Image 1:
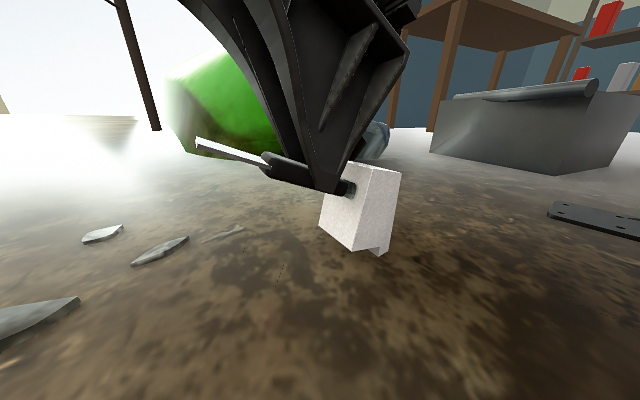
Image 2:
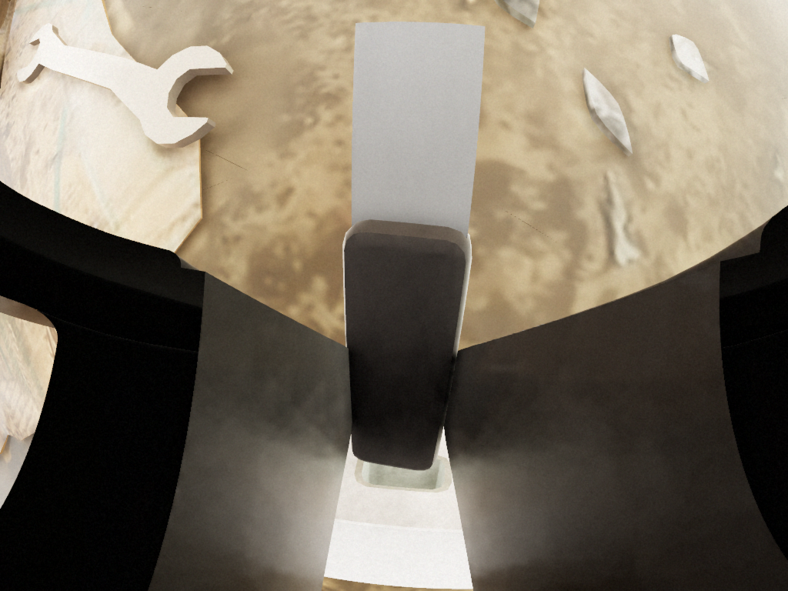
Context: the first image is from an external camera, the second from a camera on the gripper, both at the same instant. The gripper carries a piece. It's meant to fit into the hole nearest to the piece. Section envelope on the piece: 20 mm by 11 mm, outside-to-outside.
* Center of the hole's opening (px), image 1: [345, 188]
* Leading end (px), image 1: [340, 186]
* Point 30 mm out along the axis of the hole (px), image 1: [310, 186]
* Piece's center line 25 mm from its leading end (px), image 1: [311, 177]
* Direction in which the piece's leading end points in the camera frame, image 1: [0.78, 0.18, 0.60]
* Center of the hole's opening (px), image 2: [403, 470]
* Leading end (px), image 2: [394, 453]
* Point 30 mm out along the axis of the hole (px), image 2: [413, 371]
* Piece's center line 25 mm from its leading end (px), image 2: [400, 376]
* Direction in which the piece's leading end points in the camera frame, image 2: [-0.04, 0.88, 0.47]
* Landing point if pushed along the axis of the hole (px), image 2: [393, 474]
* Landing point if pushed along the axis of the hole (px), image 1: [348, 187]

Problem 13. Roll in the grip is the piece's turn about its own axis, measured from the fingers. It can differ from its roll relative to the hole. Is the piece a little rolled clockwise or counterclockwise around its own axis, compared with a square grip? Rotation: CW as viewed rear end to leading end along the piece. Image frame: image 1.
Clockwise

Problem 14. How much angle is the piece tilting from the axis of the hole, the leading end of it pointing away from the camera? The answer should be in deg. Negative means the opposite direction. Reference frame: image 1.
2.1

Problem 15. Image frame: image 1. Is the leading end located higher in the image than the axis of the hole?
Yes

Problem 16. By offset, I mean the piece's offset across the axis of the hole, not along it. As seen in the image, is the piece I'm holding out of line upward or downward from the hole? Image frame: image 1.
upward

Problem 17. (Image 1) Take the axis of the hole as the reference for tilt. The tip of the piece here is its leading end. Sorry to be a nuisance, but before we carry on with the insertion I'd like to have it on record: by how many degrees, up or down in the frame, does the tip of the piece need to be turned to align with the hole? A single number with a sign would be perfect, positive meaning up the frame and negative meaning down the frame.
+9.7°

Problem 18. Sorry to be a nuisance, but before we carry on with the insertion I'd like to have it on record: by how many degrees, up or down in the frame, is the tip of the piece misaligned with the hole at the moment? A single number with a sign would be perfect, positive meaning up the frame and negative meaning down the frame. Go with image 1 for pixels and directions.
-9.7°

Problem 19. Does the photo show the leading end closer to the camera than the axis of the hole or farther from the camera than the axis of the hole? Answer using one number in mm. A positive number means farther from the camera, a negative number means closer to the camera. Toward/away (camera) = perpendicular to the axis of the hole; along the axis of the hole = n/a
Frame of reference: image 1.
-2.9

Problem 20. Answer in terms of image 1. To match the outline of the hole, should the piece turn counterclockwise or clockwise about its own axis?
Counterclockwise

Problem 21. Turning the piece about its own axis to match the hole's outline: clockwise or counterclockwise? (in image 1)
Counterclockwise

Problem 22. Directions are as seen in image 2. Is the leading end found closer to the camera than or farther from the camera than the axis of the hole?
Closer
